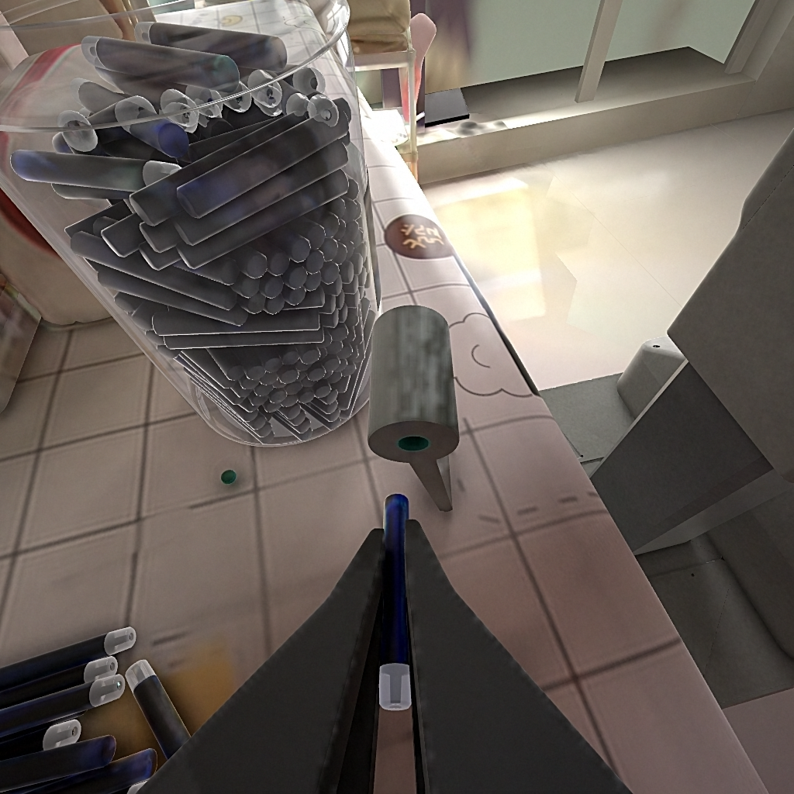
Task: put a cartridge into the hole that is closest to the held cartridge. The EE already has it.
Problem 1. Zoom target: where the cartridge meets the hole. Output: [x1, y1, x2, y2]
[270, 410, 480, 620]
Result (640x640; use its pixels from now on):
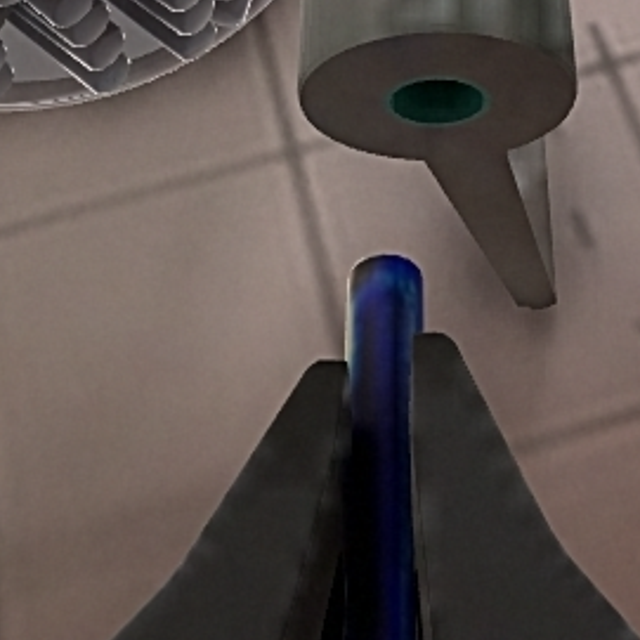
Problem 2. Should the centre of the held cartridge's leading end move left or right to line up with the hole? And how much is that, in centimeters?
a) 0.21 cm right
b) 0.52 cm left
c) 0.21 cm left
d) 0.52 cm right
d
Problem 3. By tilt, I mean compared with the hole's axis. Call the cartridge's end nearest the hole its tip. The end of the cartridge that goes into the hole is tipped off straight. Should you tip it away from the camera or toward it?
toward
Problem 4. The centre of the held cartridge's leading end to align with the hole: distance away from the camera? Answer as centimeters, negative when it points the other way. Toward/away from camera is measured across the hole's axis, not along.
-1.36
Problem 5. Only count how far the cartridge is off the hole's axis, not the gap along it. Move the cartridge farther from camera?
No
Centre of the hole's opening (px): [437, 102]
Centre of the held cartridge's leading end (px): [385, 272]
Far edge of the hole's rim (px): [436, 123]
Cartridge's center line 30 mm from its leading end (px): [384, 587]
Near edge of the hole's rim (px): [437, 79]
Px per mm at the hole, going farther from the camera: 4.9
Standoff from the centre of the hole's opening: 1.17 cm
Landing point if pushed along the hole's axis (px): [385, 163]
